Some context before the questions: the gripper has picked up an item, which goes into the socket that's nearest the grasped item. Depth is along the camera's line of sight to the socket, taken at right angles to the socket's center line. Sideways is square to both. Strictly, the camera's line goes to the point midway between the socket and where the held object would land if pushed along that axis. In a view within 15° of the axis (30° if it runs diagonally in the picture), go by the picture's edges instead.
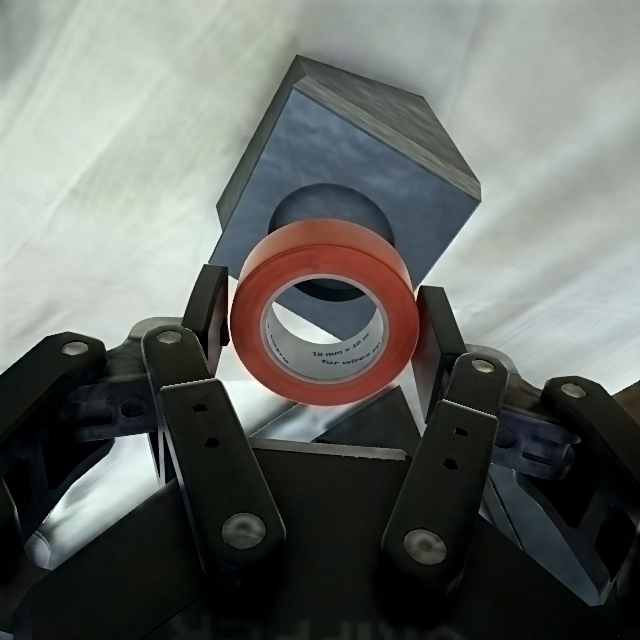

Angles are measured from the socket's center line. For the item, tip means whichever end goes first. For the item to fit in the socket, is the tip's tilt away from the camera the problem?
Yes

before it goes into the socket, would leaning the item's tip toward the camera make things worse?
no

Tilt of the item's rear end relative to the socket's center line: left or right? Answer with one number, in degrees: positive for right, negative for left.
+10

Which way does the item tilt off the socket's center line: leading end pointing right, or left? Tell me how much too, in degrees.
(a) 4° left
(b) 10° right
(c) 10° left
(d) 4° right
c

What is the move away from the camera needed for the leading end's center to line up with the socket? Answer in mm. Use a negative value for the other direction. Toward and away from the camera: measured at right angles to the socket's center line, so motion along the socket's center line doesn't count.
+17.3

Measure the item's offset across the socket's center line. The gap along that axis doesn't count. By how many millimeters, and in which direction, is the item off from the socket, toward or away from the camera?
17.3 mm toward the camera

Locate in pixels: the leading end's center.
(324, 297)

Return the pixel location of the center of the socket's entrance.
(329, 245)

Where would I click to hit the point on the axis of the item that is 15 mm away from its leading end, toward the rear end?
(324, 322)

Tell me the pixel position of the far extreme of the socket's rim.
(306, 295)

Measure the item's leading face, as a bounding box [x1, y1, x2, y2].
[238, 217, 411, 369]

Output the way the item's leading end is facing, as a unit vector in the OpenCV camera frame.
[0.01, -0.50, 0.87]

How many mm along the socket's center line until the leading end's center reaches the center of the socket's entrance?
70.6 mm

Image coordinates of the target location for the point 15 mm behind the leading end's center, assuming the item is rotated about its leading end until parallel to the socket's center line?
(313, 322)

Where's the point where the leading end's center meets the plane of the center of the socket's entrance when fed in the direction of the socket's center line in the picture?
(359, 216)

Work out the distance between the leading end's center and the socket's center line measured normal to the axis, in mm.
18.3 mm
